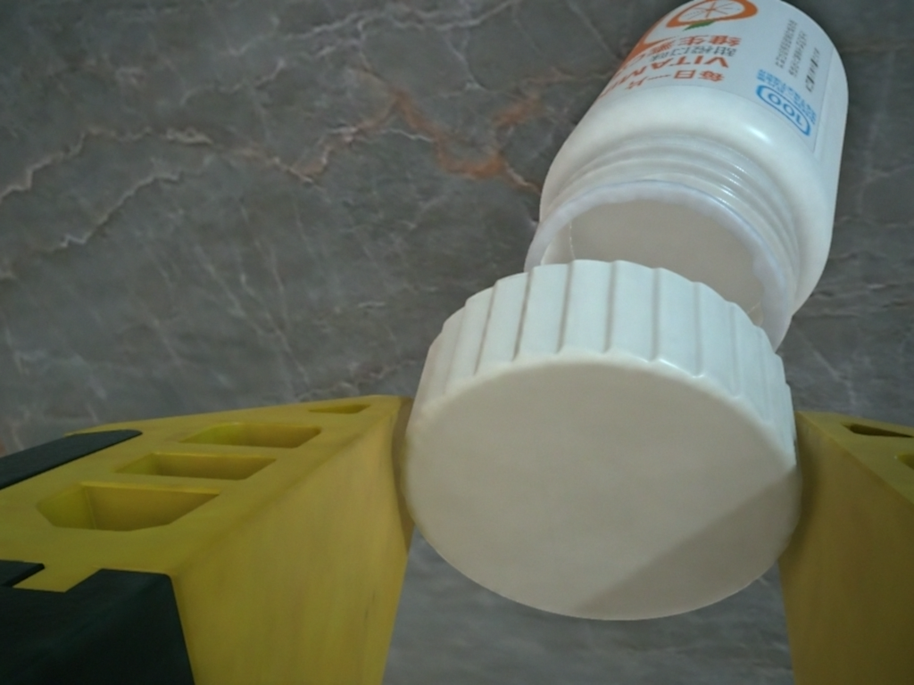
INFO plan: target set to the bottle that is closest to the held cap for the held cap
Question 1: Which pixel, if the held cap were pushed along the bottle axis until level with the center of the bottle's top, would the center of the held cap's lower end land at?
[641, 302]

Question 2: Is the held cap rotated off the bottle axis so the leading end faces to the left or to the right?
Left

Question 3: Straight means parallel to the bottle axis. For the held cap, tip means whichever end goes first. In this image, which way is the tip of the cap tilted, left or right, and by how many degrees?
Left, 11 degrees

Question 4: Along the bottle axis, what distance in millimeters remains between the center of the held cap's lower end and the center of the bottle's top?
23.6 mm

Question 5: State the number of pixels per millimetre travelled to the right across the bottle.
7.5

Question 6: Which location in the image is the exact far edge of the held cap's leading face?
[556, 519]

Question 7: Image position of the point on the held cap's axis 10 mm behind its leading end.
[594, 472]

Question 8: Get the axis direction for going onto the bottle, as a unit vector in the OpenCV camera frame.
[0.36, -0.55, 0.75]

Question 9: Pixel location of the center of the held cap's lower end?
[599, 408]

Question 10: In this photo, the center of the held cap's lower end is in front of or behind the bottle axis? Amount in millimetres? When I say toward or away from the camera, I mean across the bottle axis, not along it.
0.2 mm in front

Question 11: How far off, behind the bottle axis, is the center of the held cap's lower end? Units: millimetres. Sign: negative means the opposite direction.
-0.2

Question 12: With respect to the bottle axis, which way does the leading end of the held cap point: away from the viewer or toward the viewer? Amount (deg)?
1° toward

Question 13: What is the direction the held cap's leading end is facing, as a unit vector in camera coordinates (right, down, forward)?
[0.17, -0.63, 0.76]

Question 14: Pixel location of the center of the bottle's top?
[646, 306]

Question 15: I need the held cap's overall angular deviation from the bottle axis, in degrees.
12
